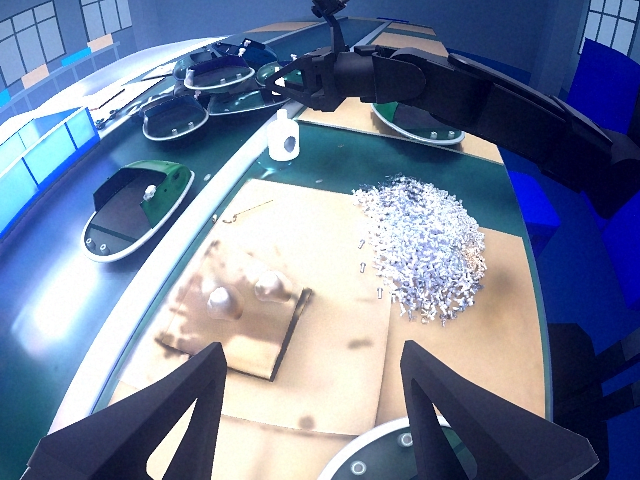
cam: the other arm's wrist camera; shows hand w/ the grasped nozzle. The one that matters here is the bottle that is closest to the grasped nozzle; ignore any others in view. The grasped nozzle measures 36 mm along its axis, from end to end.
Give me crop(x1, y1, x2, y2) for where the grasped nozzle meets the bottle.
crop(220, 30, 320, 130)
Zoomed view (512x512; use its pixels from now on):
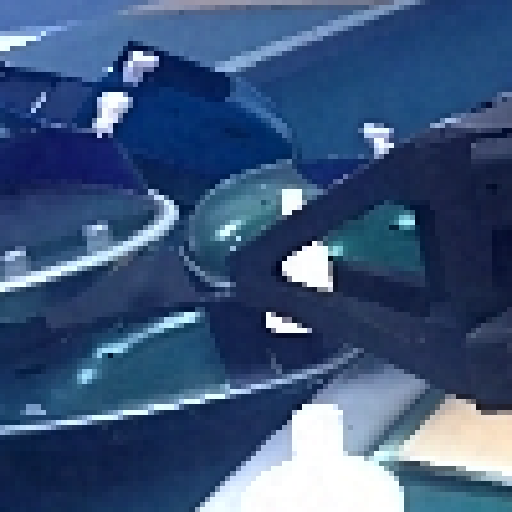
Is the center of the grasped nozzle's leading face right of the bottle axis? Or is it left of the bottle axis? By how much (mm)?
2.0 mm left
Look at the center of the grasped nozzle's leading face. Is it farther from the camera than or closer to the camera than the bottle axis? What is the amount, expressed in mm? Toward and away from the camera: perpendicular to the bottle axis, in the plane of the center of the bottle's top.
Unclear from this view: probably between 11.0 mm closer and 5.0 mm farther. I'd look again from closer, or from another side.
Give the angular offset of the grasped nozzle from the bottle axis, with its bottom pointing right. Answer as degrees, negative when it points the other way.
1
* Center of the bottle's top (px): (315, 414)
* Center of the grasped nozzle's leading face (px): (300, 321)
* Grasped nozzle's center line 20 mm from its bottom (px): (293, 250)
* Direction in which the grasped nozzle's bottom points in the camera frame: [0.03, 0.68, 0.73]
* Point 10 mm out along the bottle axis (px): (313, 381)
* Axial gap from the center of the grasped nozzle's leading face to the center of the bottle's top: 28.9 mm
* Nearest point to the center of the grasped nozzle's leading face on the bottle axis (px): (308, 317)
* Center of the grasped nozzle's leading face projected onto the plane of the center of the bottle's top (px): (308, 418)
